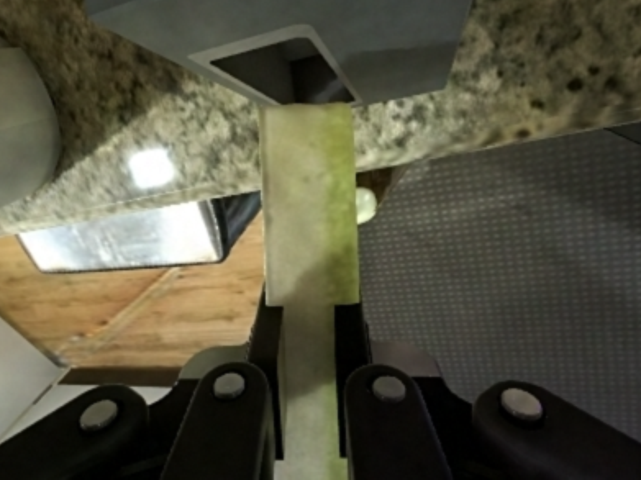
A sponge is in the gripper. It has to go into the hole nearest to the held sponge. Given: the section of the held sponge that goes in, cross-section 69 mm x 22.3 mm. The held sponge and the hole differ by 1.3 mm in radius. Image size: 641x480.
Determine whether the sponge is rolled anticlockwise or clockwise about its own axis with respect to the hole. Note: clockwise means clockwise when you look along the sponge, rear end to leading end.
Clockwise
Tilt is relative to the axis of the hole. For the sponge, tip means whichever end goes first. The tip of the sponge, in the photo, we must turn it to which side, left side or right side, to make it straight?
left
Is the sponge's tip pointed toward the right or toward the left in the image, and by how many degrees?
Toward the right, 6°
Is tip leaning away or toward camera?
toward
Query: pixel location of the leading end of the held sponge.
(304, 117)
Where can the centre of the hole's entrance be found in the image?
(300, 86)
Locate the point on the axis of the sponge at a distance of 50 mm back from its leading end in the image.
(312, 274)
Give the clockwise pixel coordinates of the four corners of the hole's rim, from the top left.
(207, 62), (307, 34), (356, 101), (297, 113)
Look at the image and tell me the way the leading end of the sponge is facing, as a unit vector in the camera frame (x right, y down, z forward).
[-0.05, -1.00, -0.01]
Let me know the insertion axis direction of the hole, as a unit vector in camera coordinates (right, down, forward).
[-0.14, -0.99, 0.09]
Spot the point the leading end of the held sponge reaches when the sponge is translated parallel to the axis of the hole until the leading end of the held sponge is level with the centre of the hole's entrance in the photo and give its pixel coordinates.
(300, 88)
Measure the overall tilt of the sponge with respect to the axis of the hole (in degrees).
8 degrees
